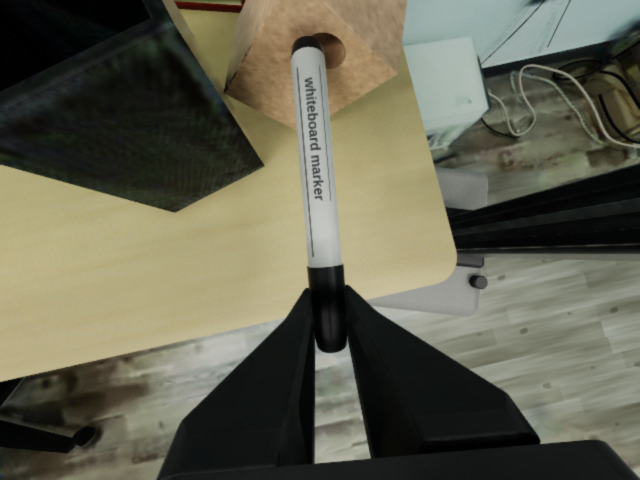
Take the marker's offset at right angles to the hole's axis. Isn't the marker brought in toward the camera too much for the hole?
Yes
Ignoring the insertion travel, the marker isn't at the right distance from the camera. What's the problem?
It's too close to the camera.
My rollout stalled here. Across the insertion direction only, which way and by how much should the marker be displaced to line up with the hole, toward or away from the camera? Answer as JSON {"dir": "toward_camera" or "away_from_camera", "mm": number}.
{"dir": "away_from_camera", "mm": 5}
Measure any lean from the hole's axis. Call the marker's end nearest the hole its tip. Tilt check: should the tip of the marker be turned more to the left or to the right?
right
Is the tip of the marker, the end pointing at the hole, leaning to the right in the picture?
No
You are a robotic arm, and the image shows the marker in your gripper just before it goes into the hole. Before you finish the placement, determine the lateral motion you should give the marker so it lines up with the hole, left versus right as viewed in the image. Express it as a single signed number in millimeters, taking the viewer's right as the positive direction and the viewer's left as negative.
+9 mm
